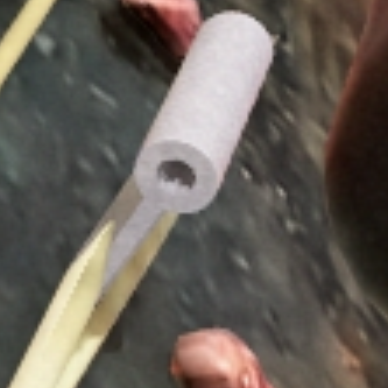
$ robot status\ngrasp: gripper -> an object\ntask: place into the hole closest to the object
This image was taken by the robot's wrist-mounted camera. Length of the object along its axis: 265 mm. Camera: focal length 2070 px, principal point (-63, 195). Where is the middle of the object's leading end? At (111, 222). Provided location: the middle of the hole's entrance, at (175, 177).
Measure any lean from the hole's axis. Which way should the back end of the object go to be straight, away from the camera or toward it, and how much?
Away from the camera, 4 degrees.
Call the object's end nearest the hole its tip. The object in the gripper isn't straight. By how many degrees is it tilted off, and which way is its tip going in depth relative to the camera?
4°, tip away from the camera
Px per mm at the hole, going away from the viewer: 6.1
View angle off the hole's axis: 34 degrees
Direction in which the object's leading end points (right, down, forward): [0.30, -0.47, 0.83]
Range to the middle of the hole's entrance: 28.1 cm
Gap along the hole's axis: 18.0 mm
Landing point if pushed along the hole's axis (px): (146, 151)
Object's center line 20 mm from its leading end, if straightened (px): (69, 311)
